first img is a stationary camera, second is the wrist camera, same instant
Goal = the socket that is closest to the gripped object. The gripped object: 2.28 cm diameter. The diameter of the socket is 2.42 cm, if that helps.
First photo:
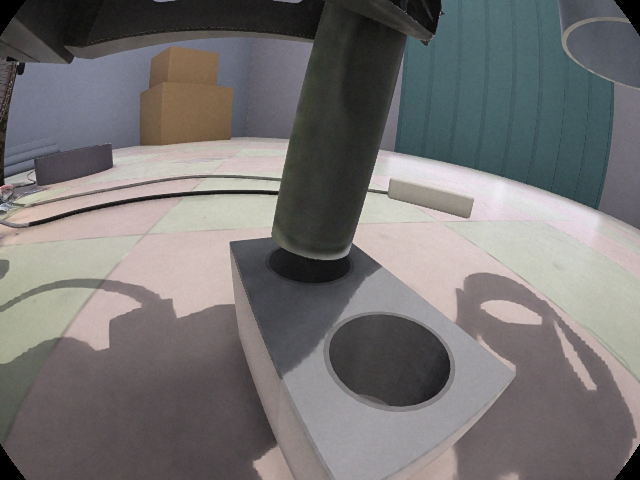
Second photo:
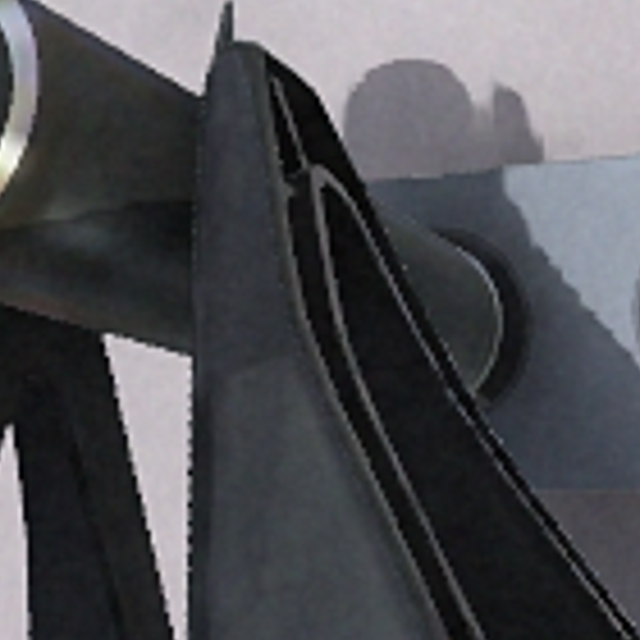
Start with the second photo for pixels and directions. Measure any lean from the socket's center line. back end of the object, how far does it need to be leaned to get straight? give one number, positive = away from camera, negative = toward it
+2.4°
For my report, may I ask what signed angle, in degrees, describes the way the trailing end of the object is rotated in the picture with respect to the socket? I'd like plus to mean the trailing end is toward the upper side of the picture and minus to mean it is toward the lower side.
+8.3°
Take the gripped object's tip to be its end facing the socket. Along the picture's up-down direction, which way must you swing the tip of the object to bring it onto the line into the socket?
Upward
